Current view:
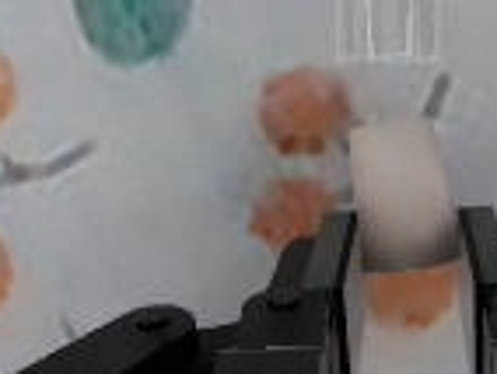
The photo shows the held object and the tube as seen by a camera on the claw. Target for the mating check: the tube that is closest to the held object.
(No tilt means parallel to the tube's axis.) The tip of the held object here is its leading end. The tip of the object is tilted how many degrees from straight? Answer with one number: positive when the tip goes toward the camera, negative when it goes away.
-4°
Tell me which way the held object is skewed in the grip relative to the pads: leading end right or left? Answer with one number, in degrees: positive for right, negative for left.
-7
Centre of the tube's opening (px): (389, 61)
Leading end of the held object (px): (389, 123)
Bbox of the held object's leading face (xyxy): [347, 116, 432, 130]
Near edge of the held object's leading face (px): (389, 121)
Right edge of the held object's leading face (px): (432, 116)
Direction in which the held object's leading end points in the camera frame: [-0.16, -0.98, 0.07]
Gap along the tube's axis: 11.7 mm
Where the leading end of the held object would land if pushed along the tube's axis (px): (388, 61)
